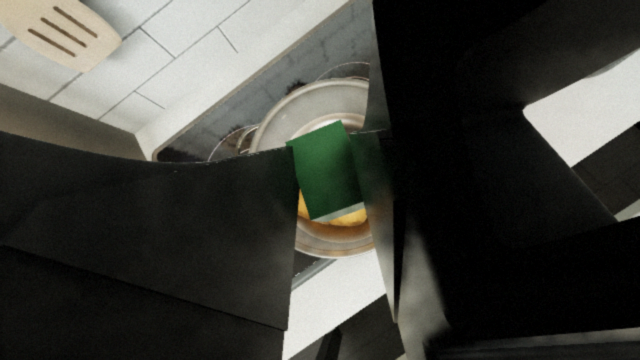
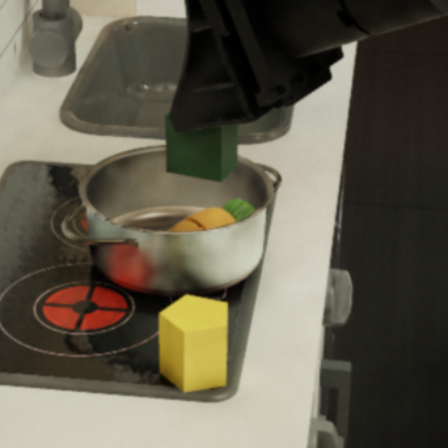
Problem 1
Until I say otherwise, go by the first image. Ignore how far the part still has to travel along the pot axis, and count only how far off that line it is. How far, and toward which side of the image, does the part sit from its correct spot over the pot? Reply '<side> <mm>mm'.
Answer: right 5.3mm
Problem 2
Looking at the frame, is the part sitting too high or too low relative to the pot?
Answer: Too low
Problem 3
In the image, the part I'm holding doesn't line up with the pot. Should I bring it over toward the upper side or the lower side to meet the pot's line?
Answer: upper
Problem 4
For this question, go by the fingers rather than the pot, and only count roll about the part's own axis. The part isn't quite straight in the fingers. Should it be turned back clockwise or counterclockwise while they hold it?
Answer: It should be turned back clockwise, 11 degrees.
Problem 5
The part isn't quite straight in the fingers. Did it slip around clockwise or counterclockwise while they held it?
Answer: It slipped around counterclockwise, 11 degrees.
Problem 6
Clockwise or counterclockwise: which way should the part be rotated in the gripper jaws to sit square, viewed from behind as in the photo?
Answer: Clockwise
